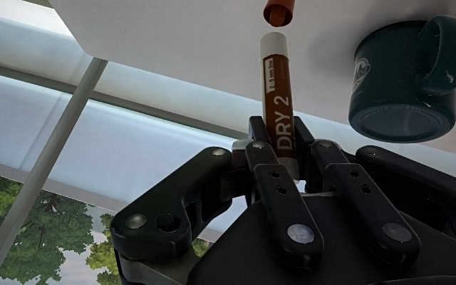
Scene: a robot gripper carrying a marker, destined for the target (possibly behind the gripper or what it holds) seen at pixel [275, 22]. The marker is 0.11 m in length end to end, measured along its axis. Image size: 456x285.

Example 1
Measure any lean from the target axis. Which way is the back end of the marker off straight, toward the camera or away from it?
Toward the camera, by 3°.

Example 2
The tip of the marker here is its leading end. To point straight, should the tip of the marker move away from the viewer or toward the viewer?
toward

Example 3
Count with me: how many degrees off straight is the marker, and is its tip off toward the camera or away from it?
3 degrees, away from the camera.

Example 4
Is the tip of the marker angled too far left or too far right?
Too far left

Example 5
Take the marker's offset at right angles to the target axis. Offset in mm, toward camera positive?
-5.1 mm

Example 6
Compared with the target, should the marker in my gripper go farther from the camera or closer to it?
It should go closer to the camera.

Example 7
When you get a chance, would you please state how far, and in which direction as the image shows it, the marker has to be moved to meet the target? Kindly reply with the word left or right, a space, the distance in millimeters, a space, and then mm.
left 1.7 mm
